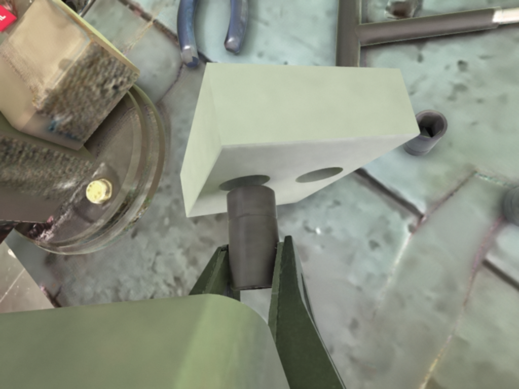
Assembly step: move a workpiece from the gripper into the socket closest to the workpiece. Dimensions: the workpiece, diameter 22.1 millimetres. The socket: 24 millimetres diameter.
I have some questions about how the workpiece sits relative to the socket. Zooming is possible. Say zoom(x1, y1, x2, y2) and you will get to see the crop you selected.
zoom(180, 120, 380, 320)
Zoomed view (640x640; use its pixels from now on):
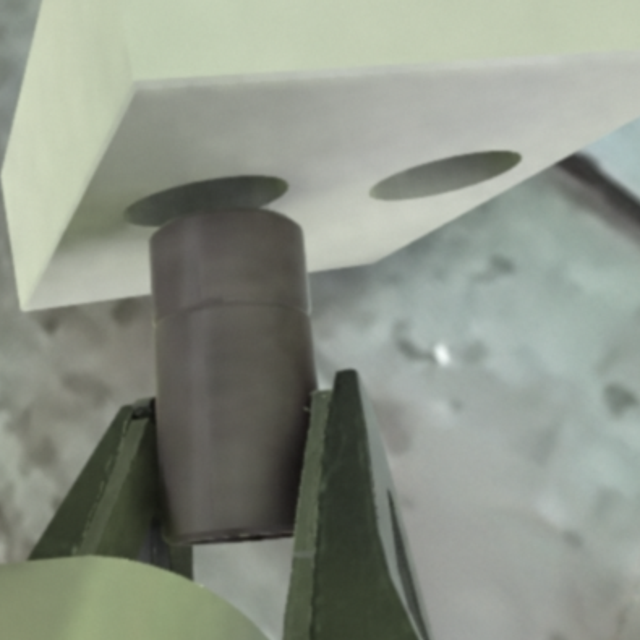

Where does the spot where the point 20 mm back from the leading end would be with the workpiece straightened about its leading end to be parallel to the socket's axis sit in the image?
(252, 369)

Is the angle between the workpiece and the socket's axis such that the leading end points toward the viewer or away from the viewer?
away

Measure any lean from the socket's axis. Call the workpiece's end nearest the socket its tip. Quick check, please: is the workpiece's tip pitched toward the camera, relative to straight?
No

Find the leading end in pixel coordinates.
(225, 232)

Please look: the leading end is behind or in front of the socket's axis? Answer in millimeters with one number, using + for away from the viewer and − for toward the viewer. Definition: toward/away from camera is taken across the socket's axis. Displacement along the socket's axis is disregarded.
2

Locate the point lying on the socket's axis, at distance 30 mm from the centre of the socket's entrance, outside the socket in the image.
(246, 412)

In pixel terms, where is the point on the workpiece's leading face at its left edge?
(148, 238)

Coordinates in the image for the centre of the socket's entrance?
(206, 202)

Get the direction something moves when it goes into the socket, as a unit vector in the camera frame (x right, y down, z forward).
[-0.19, -0.96, 0.20]

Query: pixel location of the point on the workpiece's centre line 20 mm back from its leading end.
(235, 369)

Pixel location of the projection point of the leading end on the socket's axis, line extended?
(211, 231)

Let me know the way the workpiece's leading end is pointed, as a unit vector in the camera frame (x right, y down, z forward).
[-0.08, -0.94, 0.33]

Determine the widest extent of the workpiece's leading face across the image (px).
155 px

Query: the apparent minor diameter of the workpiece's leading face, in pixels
52 px

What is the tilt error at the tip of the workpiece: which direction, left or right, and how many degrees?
Right, 6.5°

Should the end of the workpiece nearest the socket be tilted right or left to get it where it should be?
left

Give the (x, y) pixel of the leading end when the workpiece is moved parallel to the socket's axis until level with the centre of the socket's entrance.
(220, 204)

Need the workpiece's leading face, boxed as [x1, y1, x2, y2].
[148, 204, 302, 257]
